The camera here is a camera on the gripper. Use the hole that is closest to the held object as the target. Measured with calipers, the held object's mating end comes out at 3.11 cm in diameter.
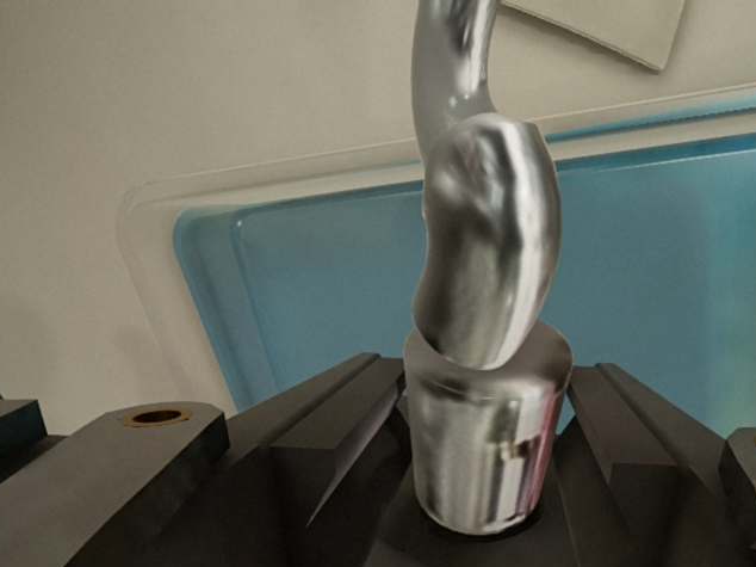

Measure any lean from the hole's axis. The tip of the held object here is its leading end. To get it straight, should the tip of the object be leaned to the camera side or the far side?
Lean it 20° to the camera side.
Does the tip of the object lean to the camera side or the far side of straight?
It leans to the far side, by 20°.
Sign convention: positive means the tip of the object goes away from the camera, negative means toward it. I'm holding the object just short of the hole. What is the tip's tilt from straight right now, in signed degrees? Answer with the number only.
20
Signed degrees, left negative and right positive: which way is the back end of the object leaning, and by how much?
+6°
